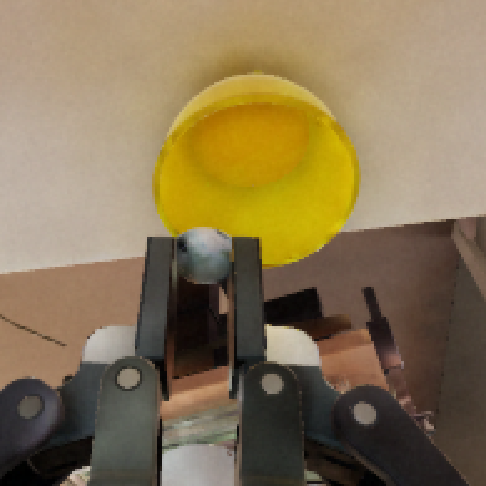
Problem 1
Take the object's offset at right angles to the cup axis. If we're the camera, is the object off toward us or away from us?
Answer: away from us

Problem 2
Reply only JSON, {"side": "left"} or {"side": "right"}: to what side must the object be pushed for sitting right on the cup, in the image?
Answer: {"side": "right"}
